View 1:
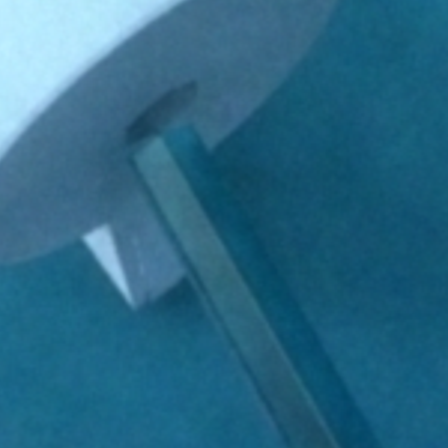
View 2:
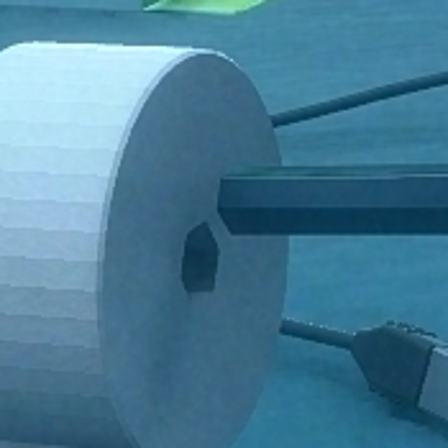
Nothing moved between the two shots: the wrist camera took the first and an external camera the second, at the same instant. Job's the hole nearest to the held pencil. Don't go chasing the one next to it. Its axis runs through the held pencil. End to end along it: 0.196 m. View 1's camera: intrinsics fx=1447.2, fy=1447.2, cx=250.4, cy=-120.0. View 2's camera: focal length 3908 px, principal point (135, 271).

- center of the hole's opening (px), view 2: (200, 263)
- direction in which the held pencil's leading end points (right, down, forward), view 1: [-0.50, -0.75, 0.44]
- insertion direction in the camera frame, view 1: [-0.61, -0.70, 0.37]
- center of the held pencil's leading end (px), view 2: (233, 200)
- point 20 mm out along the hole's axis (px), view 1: (274, 257)
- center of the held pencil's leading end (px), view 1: (160, 146)
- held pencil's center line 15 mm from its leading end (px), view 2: (340, 200)

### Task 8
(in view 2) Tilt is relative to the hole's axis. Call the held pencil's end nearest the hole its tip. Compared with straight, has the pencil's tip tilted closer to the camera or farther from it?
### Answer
Farther from the camera.

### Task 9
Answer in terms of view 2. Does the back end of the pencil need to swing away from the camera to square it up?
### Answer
Yes
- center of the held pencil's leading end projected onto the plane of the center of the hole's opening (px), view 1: (131, 108)
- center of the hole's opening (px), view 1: (161, 113)
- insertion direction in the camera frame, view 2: [-0.89, -0.06, 0.45]

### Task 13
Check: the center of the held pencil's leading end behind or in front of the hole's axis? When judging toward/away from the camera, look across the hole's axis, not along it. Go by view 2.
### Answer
in front

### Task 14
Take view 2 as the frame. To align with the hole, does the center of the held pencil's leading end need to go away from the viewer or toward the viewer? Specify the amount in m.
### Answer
0.0025 m away
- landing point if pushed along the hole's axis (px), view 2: (195, 198)
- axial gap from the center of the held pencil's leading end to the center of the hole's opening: 0.0052 m
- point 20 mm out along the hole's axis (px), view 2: (350, 273)

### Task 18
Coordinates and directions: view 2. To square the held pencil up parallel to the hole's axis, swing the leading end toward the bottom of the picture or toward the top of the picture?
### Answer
up

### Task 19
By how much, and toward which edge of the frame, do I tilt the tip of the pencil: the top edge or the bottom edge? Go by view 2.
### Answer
3° toward the top edge
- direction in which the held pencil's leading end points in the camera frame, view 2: [-0.83, 0.00, 0.56]

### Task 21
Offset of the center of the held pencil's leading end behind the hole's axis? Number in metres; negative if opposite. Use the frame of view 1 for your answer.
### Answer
-0.0079

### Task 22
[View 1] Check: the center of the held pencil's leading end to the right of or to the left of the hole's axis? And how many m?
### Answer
0.0023 m left

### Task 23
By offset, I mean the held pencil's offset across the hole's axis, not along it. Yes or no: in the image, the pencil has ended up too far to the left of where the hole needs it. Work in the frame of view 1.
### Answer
Yes
